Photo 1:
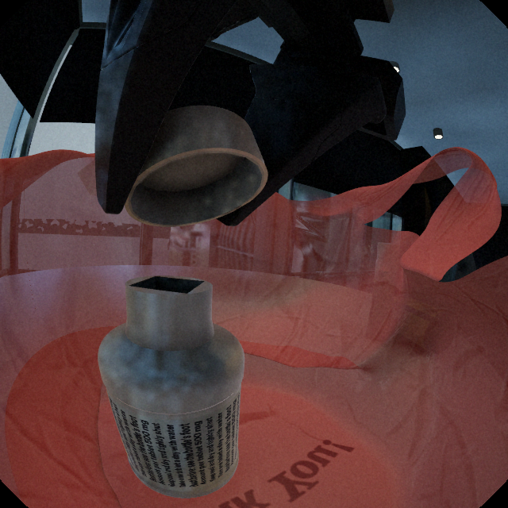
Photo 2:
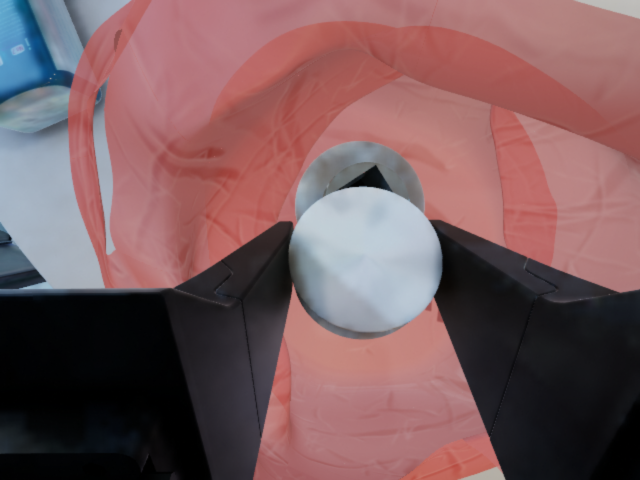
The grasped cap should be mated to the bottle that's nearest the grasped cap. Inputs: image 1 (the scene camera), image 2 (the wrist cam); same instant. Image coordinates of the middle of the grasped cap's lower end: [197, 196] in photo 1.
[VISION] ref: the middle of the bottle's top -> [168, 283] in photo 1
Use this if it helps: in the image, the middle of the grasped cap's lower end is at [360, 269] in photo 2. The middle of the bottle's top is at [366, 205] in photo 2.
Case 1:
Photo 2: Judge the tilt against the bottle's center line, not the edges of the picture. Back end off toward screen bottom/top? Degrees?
Toward screen top, 25°
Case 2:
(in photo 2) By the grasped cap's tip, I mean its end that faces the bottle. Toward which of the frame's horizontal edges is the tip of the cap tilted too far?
Toward the bottom edge
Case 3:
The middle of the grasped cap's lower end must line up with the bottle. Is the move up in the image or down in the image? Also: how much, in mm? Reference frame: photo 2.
19.3 mm up
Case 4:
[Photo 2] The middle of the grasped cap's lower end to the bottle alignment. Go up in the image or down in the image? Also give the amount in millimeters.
19.3 mm up
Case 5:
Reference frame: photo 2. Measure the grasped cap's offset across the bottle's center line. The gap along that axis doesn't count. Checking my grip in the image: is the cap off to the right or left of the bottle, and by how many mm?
Left, 4.9 mm
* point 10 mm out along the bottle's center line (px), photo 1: [169, 254]
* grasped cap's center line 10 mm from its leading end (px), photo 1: [191, 167]
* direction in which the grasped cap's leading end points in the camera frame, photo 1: [0.29, 0.94, -0.19]
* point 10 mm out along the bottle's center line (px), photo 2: [370, 204]
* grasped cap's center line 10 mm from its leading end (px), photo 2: [363, 259]
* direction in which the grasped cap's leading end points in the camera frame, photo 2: [0.01, 0.36, 0.93]
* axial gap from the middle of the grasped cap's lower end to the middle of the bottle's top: 27.9 mm
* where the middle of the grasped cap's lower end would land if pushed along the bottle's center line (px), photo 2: [352, 258]
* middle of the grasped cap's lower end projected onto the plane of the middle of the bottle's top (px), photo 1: [192, 297]
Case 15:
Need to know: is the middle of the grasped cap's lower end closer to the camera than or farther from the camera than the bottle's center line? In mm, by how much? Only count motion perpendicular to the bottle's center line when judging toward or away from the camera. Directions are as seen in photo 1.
18.5 mm closer
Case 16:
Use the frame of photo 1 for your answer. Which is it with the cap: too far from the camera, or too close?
Too close to the camera, 18.5 mm.
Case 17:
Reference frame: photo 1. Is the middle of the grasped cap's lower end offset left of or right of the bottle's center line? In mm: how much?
7.6 mm right
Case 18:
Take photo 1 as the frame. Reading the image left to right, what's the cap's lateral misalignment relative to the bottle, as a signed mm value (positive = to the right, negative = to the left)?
+7.6 mm
